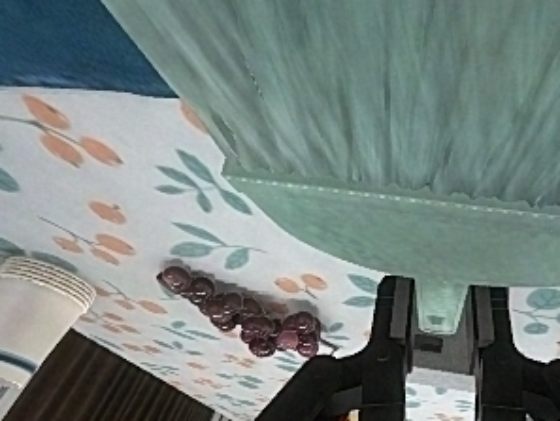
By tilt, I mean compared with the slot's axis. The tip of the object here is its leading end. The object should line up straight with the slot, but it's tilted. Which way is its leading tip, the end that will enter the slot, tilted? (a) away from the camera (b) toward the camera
a
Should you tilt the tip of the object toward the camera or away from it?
toward
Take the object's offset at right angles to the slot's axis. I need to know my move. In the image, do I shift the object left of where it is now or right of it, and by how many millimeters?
Left of it, 6.2 mm
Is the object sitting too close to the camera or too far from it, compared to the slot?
Too close
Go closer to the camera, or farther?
Farther.
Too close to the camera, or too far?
Too close.
